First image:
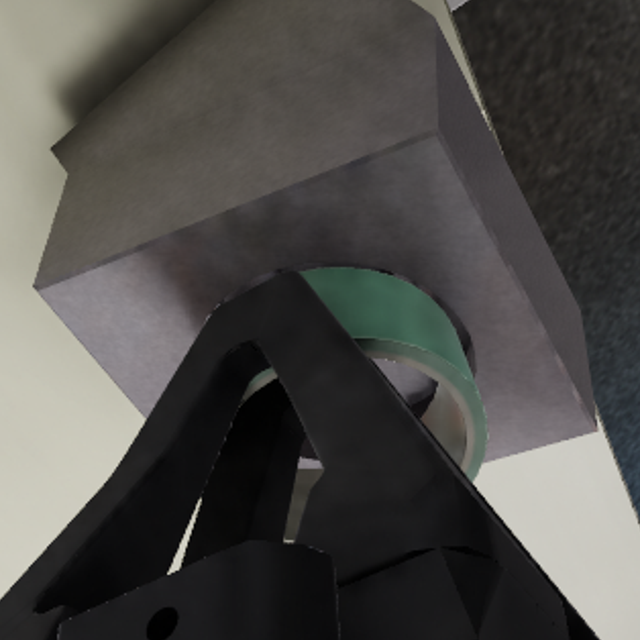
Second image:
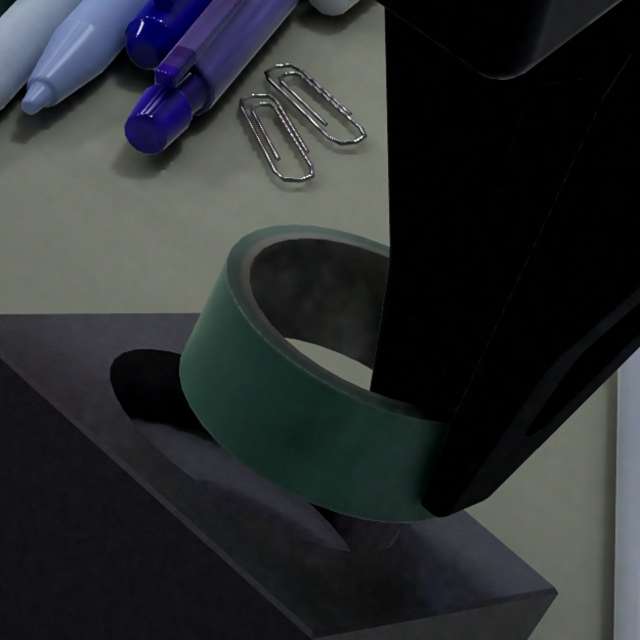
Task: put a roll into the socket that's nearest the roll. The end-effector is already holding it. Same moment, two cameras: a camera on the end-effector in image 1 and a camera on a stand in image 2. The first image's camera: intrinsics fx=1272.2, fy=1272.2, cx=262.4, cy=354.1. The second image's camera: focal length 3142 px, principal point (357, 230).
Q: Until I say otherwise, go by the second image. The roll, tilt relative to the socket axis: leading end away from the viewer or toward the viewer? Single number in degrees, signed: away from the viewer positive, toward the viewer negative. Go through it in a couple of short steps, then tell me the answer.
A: Leading end at (326, 419)
10 mm back along its center line: (355, 361)
If it were straight, that would be at (364, 359)
The difference has a component of 4.4 px toward the viewer
At about 2.28 px/mm, that's 4.4 / 2.28 = 1.9 mm
Its tail end leans asin(1.9 / 10) = 11° that way, so its leading end points away from the viewer
So: 11
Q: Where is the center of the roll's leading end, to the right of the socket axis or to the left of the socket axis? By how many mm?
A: 6.0 mm right
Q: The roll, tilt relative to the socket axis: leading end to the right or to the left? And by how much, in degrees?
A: 5° right
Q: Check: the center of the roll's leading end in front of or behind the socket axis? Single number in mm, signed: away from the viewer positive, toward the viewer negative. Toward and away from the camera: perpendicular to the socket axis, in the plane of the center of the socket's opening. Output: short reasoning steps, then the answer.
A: The second image: leading end at (326, 419), socket at (256, 448)
The first image: leading end at (324, 381), socket at (334, 369)
Let g be the gap along the axis, d the offset away from the second image's camera, and s the offset to the right in the second image
s ≈ 6.0 mm
In the second image it looks 8.3 mm out along the axis: 0.94 g + 0.34 d = 8.3
In the first image it looks -1.5 mm across the axis (right is positive): -0.6 d - 0.8 s = -1.5
Solving: g = 10.8 mm, d = -5.5 mm
So: -5.5
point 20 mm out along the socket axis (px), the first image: (329, 461)
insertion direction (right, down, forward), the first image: [0.08, -0.70, 0.71]
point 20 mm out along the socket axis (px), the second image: (330, 330)
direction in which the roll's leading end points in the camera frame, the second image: [-0.39, 0.80, 0.45]
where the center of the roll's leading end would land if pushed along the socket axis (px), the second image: (286, 483)
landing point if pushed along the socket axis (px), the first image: (327, 333)
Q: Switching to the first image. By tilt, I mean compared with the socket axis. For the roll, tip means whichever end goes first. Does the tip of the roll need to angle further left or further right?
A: Further right
